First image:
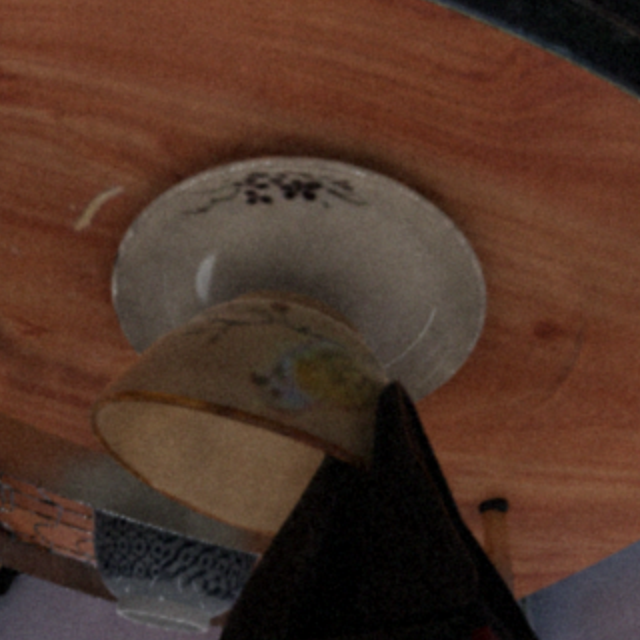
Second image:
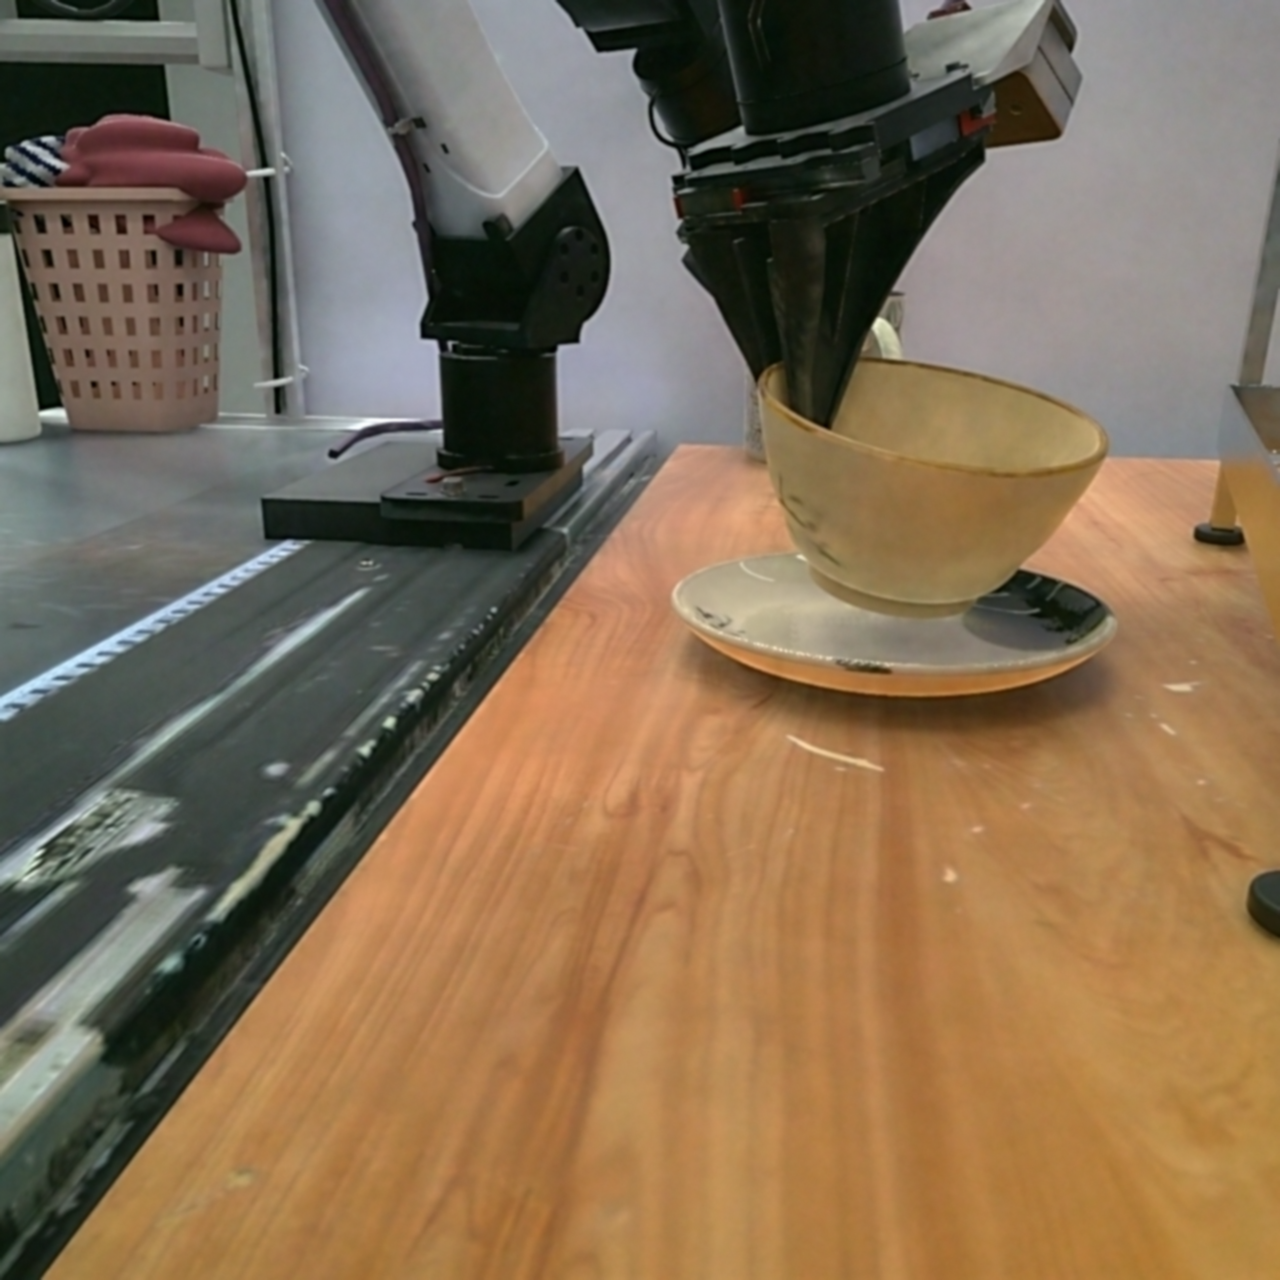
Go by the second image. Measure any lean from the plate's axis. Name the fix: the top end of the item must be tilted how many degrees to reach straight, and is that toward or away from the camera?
8.4 degrees away from the camera

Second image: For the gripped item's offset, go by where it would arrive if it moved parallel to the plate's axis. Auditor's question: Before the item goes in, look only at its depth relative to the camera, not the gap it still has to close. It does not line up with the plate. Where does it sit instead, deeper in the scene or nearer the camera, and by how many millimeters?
Nearer the camera, 2 mm

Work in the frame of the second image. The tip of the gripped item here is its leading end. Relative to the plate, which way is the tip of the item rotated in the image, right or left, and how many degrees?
Left, 7.3 degrees

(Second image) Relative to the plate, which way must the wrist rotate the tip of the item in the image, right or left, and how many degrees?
Right, 7.3 degrees

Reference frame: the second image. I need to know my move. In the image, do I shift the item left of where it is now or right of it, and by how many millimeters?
Left of it, 1 mm

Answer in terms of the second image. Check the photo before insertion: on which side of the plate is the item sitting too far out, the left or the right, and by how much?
The right, 1 mm
